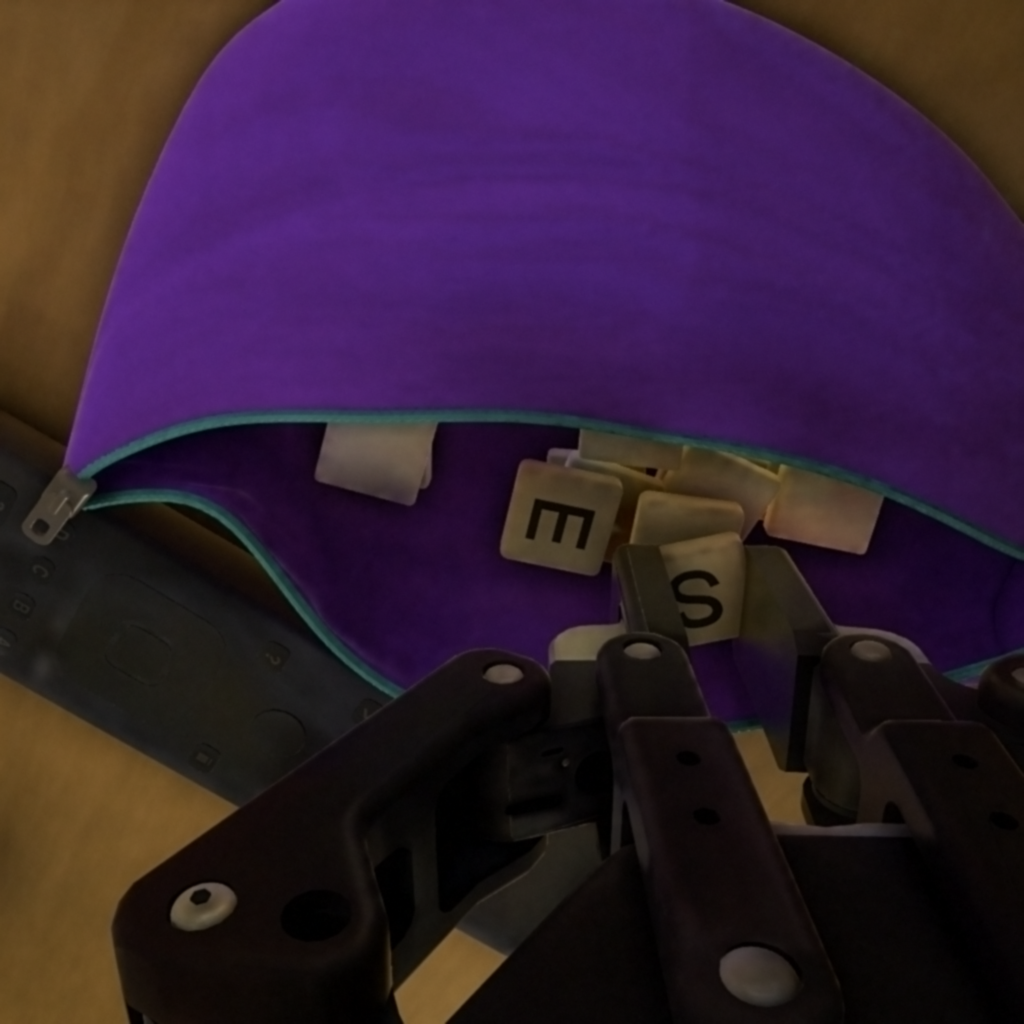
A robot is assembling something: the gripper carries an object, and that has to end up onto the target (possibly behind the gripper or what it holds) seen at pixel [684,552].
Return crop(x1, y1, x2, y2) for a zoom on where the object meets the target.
crop(600, 460, 840, 700)
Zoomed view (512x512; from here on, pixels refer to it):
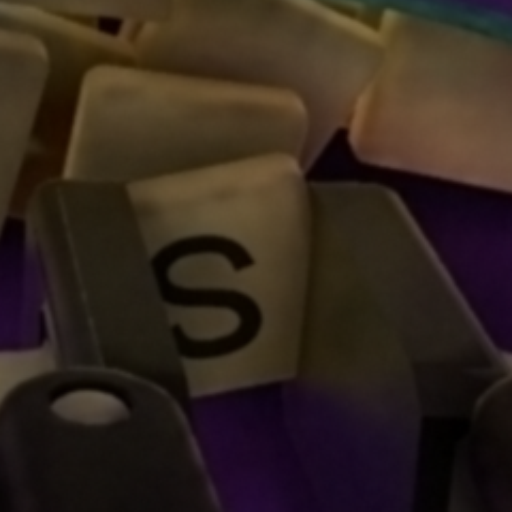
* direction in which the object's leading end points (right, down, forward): [0.01, -0.40, 0.91]
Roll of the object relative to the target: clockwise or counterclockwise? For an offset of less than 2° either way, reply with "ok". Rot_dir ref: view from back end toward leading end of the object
counterclockwise
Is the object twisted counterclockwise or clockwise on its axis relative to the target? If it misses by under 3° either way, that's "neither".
counterclockwise
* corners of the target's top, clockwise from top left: x=90, y=82, x=315, y=112, x=264, y=307, x=49, y=279
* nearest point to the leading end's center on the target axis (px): x=190, y=236
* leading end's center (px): x=196, y=270
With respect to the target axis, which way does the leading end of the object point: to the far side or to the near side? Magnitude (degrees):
far side, 1.2°
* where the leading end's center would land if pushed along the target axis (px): x=185, y=230
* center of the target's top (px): x=179, y=197
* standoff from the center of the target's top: 6.8 mm
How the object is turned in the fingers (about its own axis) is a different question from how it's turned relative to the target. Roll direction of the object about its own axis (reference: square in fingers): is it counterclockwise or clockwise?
counterclockwise
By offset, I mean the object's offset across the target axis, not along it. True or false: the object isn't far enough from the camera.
False
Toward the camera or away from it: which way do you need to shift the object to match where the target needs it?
Toward
